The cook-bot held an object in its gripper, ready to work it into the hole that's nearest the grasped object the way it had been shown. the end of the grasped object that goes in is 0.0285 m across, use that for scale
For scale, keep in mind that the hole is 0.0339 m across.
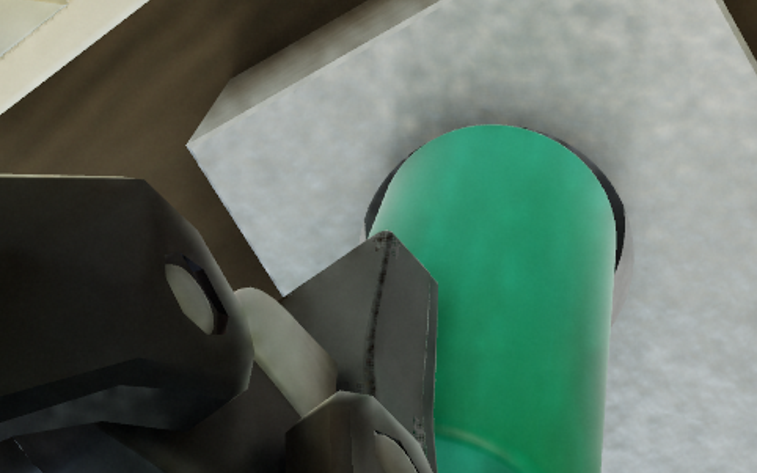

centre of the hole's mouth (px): (495, 258)

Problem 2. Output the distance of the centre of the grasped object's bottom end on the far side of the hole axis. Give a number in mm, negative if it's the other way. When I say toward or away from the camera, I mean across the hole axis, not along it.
-4.7

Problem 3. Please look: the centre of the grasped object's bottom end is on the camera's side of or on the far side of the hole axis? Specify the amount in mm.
4.7 mm to the camera's side
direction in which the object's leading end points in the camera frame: [0.18, -0.35, 0.92]
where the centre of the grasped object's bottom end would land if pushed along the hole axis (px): (496, 222)

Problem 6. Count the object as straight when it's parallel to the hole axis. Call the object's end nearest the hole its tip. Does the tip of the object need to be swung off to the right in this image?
No.
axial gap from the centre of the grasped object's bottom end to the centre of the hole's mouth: 3.2 mm
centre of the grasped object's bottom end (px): (497, 231)

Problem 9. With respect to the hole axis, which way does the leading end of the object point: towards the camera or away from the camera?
towards

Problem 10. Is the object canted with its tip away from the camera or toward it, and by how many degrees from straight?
Tip toward the camera, 6.8°
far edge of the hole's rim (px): (501, 386)
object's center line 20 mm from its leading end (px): (476, 315)
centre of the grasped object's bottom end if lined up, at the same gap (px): (495, 268)
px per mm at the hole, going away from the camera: 7.7
